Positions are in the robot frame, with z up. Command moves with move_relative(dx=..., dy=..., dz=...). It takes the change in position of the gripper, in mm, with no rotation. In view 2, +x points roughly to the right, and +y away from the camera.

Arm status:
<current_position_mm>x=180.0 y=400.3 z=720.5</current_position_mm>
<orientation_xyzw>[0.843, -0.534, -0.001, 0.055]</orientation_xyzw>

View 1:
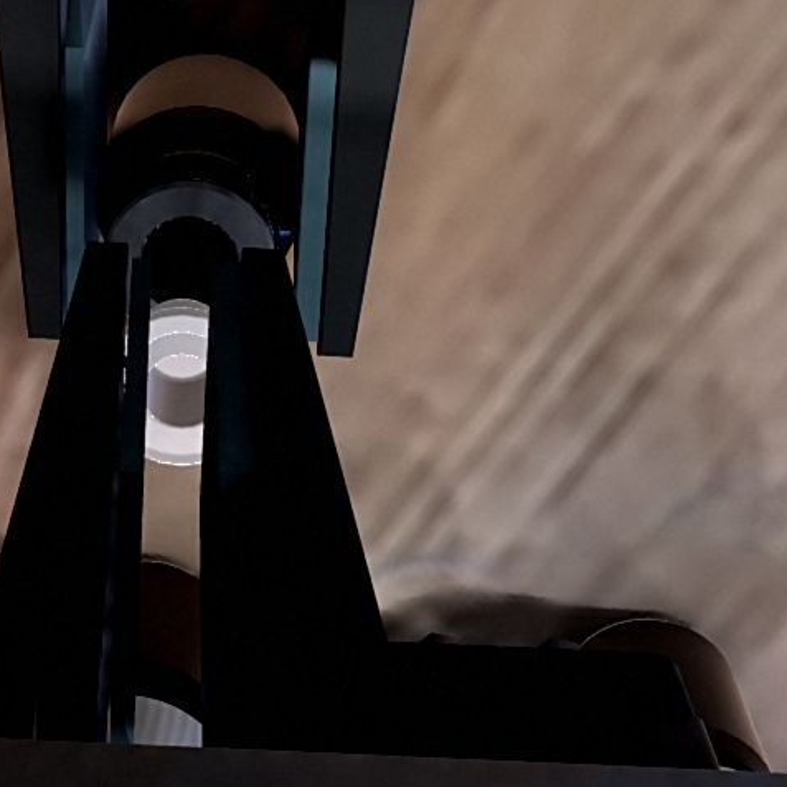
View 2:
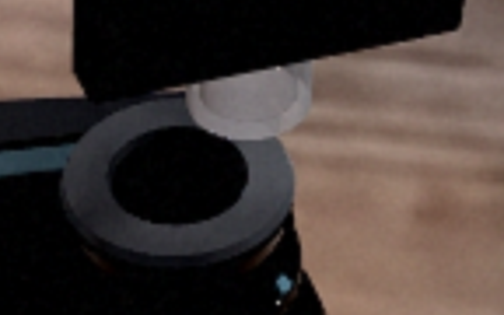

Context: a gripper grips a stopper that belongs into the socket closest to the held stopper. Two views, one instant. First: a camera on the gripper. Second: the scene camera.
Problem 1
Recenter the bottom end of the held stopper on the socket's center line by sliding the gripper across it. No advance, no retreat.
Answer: move_relative(dx=-5.8, dy=-2.6, dz=0.0)
